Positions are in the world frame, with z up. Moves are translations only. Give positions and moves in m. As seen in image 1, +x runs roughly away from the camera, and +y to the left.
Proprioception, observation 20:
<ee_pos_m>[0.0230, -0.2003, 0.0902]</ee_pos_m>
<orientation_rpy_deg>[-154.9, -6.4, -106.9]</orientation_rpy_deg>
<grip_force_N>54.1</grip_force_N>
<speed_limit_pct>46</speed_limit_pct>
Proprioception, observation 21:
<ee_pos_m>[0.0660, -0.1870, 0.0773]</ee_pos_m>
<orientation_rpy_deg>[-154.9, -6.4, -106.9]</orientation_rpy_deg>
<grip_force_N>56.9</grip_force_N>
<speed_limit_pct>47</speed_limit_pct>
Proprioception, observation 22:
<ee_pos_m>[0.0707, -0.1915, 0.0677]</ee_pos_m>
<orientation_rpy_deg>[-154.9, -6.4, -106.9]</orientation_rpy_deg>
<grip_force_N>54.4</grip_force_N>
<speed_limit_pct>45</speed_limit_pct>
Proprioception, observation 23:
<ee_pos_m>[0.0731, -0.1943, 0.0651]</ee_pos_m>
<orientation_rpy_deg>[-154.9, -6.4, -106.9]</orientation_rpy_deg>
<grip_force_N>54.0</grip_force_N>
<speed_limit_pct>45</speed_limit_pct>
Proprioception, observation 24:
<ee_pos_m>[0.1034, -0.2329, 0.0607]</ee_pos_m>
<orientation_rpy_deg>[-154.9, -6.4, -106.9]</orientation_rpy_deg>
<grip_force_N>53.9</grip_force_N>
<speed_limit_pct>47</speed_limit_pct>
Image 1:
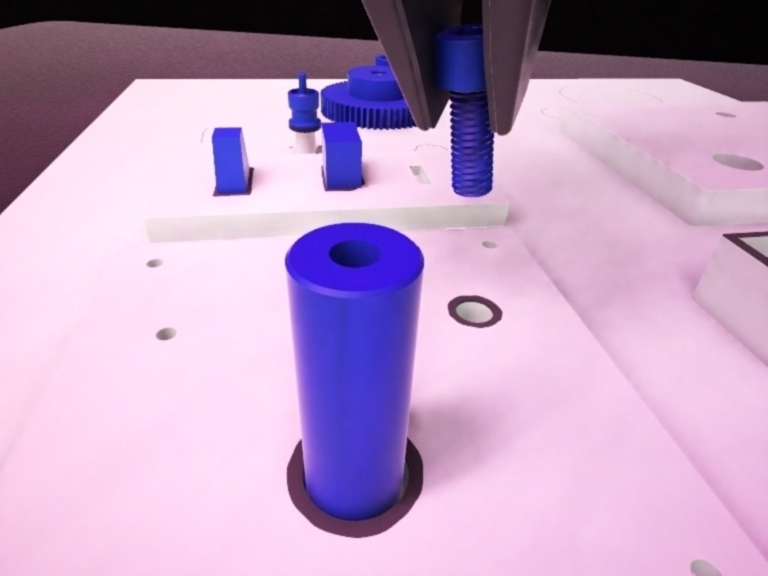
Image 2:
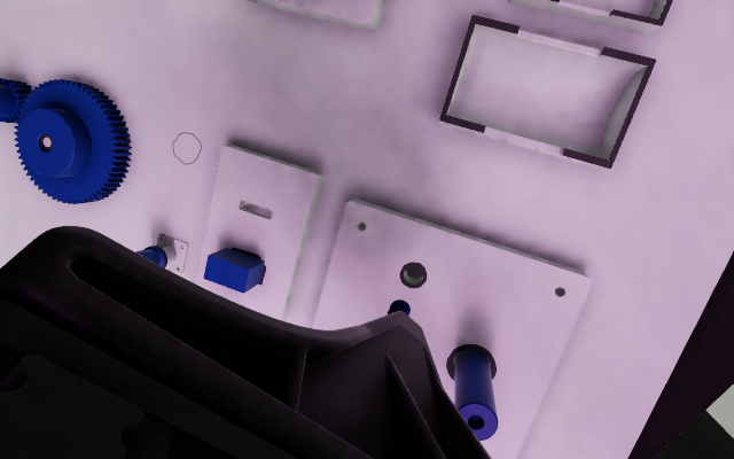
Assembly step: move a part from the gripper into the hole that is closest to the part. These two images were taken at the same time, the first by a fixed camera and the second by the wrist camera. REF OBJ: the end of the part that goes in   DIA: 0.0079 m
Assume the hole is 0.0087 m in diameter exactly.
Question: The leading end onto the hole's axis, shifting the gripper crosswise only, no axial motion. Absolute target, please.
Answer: [0.1045, -0.2377, 0.0607]
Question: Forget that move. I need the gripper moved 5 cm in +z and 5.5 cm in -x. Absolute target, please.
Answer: [0.0484, -0.2329, 0.1107]
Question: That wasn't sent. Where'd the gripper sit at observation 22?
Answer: [0.0707, -0.1915, 0.0677]
